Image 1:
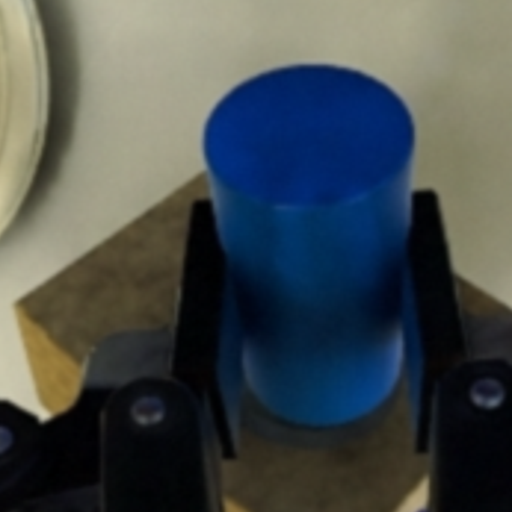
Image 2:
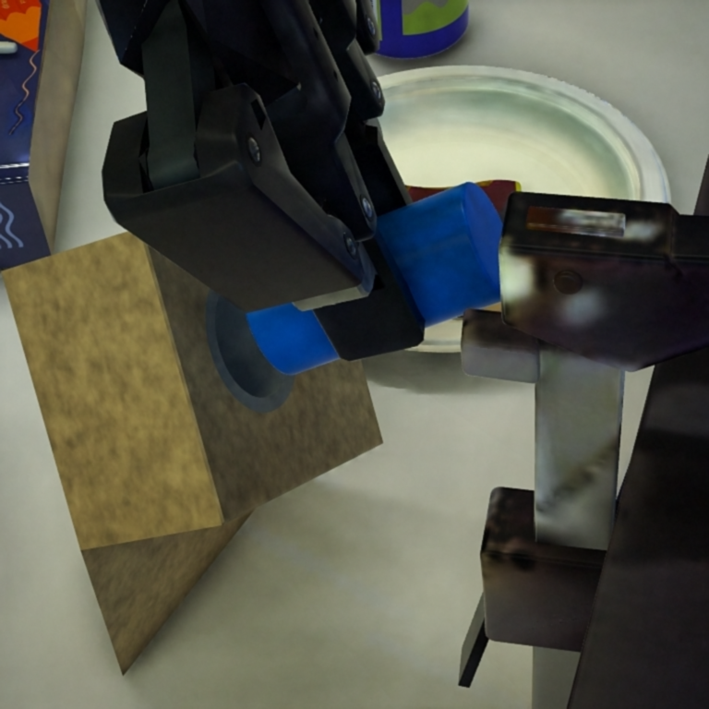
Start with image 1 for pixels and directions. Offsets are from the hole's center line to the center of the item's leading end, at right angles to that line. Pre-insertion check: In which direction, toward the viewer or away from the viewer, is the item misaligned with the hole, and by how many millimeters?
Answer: Toward the viewer, 4.9 mm

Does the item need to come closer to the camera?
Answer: No.

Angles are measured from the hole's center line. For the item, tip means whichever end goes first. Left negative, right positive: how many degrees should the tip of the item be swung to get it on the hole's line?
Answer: -9°

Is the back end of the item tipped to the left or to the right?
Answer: left

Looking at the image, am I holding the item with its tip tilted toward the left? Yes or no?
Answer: No

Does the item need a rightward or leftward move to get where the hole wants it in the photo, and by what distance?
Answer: Leftward, 2.8 mm
